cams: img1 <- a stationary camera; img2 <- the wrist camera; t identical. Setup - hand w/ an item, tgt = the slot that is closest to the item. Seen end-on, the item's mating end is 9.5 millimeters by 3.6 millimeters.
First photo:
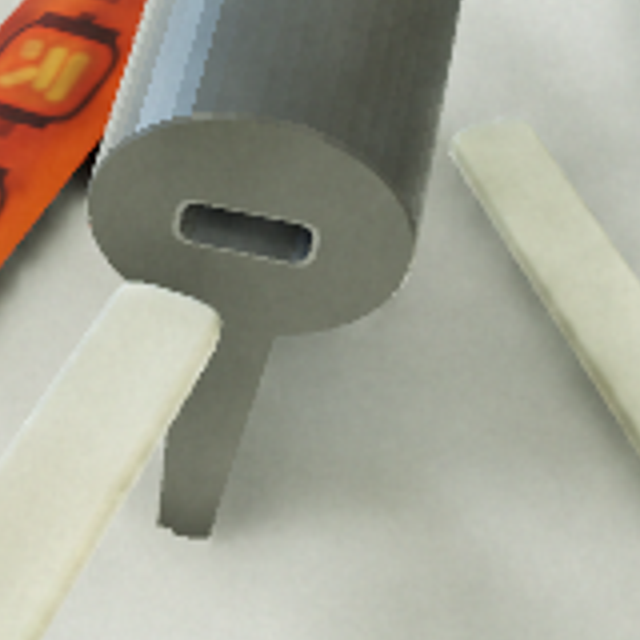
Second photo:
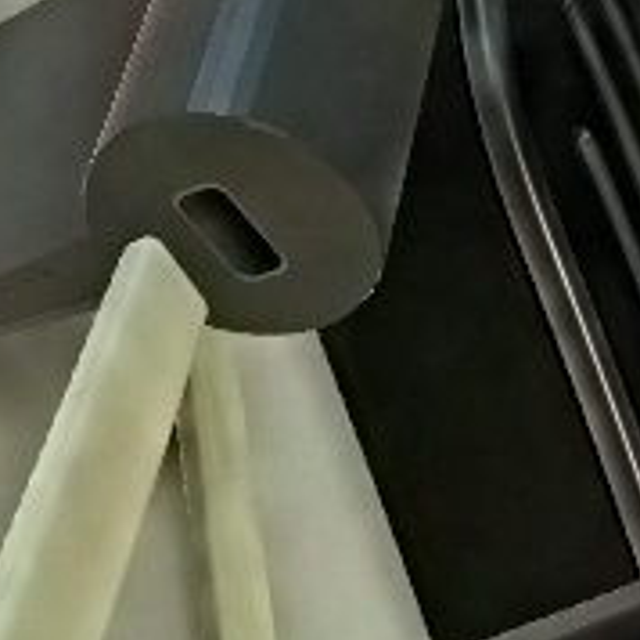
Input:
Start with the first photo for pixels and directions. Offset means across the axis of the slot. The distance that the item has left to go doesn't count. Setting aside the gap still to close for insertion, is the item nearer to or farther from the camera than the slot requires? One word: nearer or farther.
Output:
farther
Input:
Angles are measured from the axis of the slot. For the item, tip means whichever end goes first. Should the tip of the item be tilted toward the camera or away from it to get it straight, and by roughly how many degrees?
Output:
Toward the camera, 11°
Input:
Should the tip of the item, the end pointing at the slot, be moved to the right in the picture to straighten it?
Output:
No
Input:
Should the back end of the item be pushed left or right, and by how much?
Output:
Right, 11°
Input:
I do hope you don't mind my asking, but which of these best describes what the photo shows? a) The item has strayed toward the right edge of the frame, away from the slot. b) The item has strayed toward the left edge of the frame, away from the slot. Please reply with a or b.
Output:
b
